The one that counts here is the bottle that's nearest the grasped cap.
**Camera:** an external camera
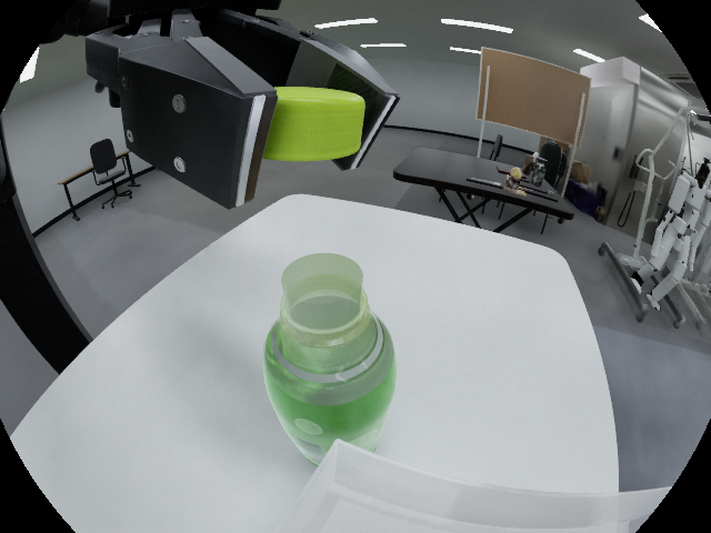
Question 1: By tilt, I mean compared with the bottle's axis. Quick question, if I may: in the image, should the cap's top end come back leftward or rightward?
It should come back 5° leftward.
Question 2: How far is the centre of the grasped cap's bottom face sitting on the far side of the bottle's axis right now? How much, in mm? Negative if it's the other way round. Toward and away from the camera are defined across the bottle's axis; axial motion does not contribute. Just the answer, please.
0.7
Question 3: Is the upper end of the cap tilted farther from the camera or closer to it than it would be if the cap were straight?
closer
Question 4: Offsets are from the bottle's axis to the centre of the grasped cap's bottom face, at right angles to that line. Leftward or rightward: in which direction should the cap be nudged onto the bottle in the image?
Rightward
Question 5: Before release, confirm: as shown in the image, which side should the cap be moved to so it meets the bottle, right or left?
Right
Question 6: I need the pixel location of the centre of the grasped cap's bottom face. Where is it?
(298, 140)
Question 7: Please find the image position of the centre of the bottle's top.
(321, 275)
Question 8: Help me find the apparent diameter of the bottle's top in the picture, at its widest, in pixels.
82 px
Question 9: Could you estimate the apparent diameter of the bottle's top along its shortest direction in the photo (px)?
51 px
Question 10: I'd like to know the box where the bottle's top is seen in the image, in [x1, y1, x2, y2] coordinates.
[281, 252, 363, 304]
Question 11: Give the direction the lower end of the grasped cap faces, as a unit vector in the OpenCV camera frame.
[-0.13, 0.73, 0.67]
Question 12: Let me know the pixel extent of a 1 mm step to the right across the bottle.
3.2
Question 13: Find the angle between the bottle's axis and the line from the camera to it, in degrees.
52°
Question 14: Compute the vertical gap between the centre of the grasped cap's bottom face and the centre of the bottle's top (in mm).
40.8 mm
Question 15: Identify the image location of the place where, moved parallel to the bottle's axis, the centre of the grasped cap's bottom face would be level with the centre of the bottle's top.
(308, 275)
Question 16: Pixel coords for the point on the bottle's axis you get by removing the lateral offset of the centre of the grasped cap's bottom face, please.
(315, 139)
